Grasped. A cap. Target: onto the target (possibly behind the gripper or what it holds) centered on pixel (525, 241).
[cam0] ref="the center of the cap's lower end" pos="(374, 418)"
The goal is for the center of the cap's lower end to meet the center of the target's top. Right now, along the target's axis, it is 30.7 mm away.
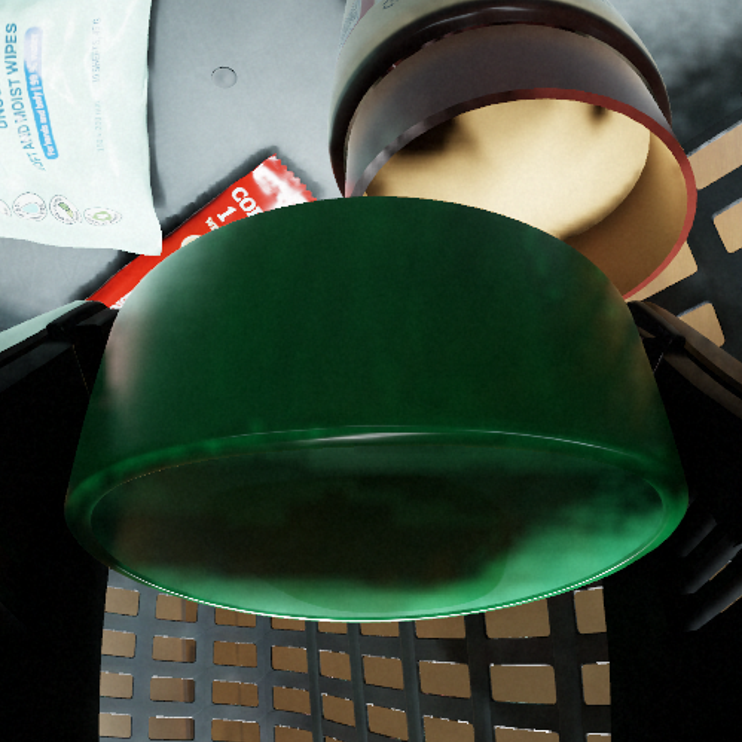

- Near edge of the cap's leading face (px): (292, 203)
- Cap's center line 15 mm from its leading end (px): (377, 531)
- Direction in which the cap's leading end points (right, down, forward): [-0.03, -0.79, 0.61]
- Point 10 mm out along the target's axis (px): (535, 291)
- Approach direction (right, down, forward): [-0.01, -0.88, 0.47]
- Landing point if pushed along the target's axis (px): (375, 234)
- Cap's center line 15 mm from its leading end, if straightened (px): (374, 536)

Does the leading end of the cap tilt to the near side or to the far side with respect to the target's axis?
Far side

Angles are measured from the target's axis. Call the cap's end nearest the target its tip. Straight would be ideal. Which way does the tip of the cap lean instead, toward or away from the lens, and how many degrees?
Away from the lens, 8.9°

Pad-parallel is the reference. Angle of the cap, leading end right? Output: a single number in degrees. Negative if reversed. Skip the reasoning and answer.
-0.1

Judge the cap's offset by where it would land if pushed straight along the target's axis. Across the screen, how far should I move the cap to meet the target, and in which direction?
24 mm to the right

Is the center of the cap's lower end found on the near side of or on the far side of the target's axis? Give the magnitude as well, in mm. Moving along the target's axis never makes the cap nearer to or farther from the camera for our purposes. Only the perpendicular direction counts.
5 mm to the near side

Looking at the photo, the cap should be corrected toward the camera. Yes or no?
No
